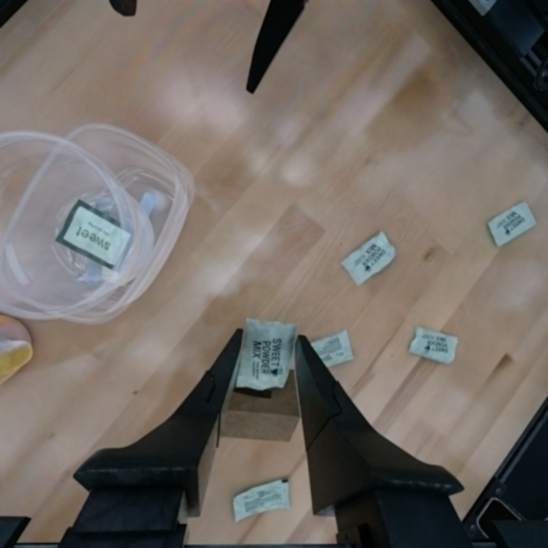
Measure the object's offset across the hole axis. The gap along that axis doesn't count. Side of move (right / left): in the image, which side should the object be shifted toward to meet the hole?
Left
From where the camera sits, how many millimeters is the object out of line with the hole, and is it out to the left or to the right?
6 mm, to the right
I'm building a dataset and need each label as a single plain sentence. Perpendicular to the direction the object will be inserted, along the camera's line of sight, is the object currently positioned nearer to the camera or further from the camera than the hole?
It is positioned nearer to the camera.
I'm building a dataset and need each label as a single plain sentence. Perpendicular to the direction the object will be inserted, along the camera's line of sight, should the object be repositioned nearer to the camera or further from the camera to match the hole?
It should be repositioned further from the camera.
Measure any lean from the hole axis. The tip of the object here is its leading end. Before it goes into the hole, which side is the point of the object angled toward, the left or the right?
It's angled toward the right.
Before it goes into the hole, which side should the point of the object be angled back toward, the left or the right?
It should be angled back toward the left.
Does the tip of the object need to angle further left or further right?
Further left
